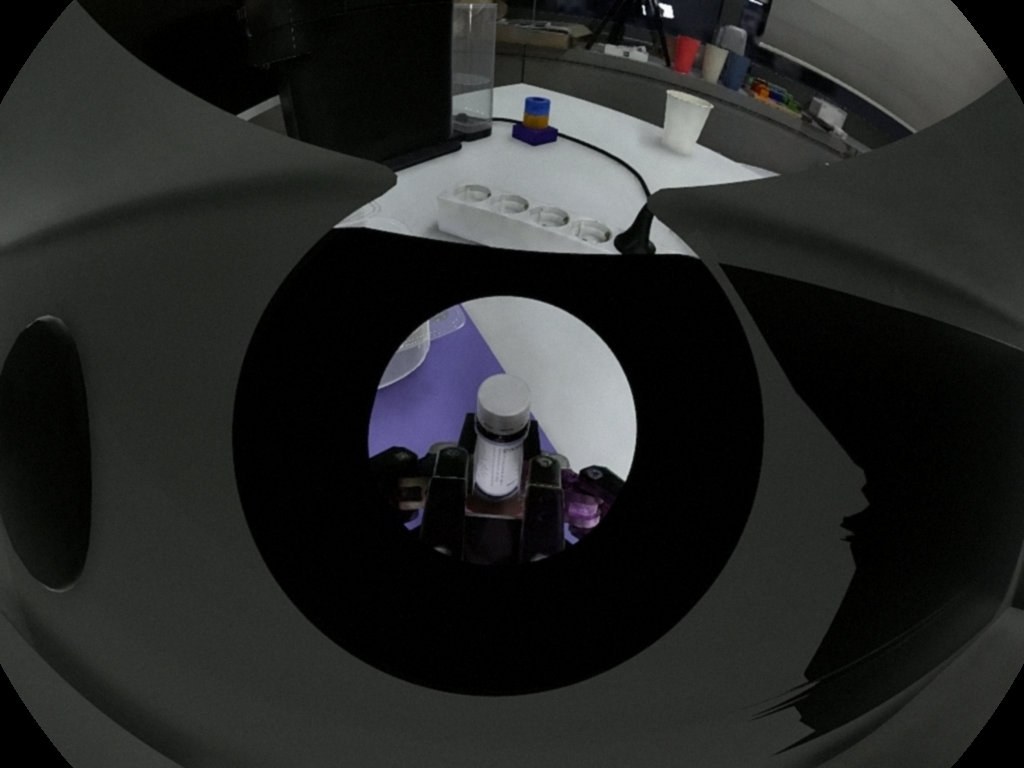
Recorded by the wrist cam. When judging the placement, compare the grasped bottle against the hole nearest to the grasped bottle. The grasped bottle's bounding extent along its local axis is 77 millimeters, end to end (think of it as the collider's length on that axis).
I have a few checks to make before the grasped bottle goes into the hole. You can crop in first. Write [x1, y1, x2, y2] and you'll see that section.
[400, 410, 580, 590]
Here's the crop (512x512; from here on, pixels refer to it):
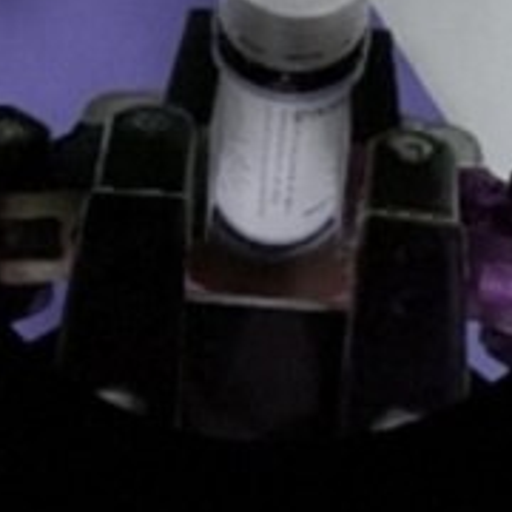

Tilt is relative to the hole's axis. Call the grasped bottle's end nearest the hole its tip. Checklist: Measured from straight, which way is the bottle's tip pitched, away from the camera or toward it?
The tip is pitched 3.8° toward the camera.

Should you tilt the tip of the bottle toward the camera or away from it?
away

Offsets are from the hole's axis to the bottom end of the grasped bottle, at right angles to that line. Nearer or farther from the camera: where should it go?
farther

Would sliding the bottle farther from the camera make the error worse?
No

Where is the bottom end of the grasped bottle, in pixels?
x=275, y=196

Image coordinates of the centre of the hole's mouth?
x=276, y=185

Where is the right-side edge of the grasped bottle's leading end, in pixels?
x=335, y=201

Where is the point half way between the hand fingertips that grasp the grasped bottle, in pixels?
x=287, y=71

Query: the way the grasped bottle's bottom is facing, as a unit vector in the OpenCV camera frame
[-0.07, 0.63, 0.77]

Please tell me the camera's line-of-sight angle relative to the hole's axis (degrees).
22.2 deg

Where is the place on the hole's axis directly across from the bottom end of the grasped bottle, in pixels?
x=276, y=180

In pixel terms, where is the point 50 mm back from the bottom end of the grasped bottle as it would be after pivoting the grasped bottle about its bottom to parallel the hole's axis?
x=286, y=76
